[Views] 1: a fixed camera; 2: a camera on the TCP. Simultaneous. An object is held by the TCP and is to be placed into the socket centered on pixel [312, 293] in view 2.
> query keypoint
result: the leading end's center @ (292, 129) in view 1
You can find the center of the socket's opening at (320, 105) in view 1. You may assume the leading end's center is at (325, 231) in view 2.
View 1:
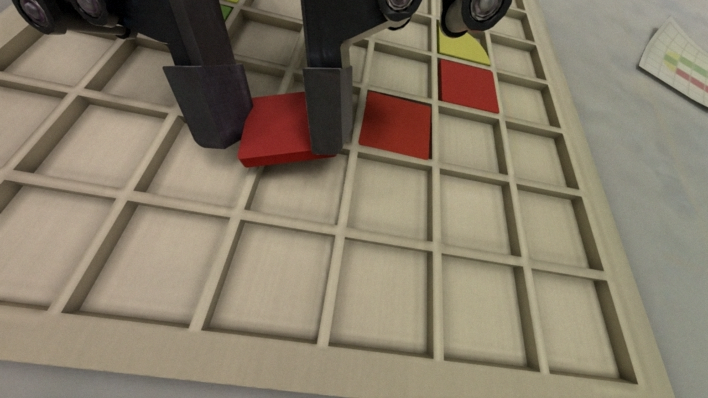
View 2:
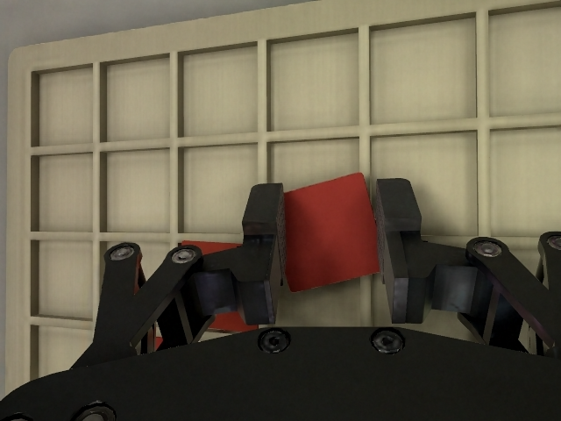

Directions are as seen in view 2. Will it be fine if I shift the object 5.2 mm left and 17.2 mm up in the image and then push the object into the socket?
No. That move goes the wrong way. Swing the object's tail end 12° left and 7° up in the image, pivoting on its leading end. Turn it 14° clockwise, as seen from its tail end. Shift the object 5.2 mm left and 17.2 mm down in the image. Then push it straight in.

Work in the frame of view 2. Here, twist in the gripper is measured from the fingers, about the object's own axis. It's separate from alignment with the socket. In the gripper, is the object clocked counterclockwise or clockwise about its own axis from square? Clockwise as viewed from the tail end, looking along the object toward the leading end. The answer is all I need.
counterclockwise
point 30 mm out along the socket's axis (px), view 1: (319, 5)
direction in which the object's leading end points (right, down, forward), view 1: [0.05, 0.50, 0.86]
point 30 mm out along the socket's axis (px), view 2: (276, 315)
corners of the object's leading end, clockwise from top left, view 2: (265, 197), (361, 170), (386, 266), (291, 289)
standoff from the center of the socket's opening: 5.7 mm
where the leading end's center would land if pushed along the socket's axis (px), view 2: (330, 231)
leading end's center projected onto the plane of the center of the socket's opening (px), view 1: (294, 141)
